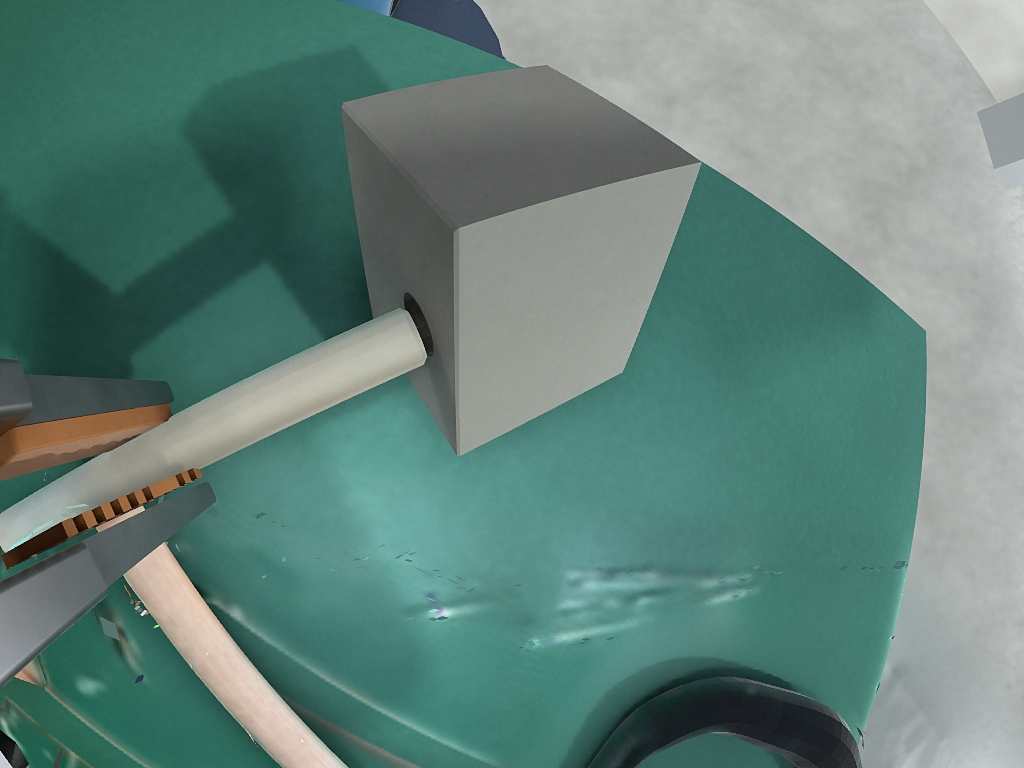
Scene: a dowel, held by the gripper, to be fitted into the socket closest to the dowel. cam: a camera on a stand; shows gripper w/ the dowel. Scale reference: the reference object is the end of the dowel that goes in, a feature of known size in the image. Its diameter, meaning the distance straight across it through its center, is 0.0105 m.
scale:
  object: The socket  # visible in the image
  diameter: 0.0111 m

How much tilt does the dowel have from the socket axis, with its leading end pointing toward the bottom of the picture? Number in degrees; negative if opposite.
-1
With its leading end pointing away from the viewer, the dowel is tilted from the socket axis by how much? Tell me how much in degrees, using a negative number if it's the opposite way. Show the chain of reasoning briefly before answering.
If it were straight, the dowel would be seen about 76° from end-on
It's seen about 85° from end-on
Its back end leans 85 - 76 = 9° away from the viewer, so its leading end points toward the viewer
Answer: -9
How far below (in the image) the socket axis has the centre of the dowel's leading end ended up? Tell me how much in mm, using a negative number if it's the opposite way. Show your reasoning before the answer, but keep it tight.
Leading end at x=416, y=333, socket at x=418, y=324
Gap along the axis ≈ 1.5 mm
Pushed straight in, it lands at x=424, y=330
Its miss has a component of 8.0 px toward the bottom of the picture
Scale that way ≈ 5.71 px/mm
Offset = 8.0 / 5.71 = 1.4 mm
Answer: 1.4
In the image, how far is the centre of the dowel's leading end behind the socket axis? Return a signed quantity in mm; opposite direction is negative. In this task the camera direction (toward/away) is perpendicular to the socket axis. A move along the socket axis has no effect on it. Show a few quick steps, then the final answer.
Leading end at x=416, y=333, socket at x=418, y=324
Gap along the axis ≈ 1.5 mm
Pushed straight in, it lands at x=424, y=330
Its miss has a component of 3.8 px toward the viewer
Scale that way ≈ 1.46 px/mm
Offset = 3.8 / 1.46 = 2.6 mm
Answer: -2.6
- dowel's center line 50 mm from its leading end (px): x=167, y=451
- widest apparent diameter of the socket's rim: 64 px
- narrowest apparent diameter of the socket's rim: 16 px
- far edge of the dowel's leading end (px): x=414, y=334
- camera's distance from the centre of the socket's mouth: 9.2 cm
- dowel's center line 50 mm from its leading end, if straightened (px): x=150, y=454
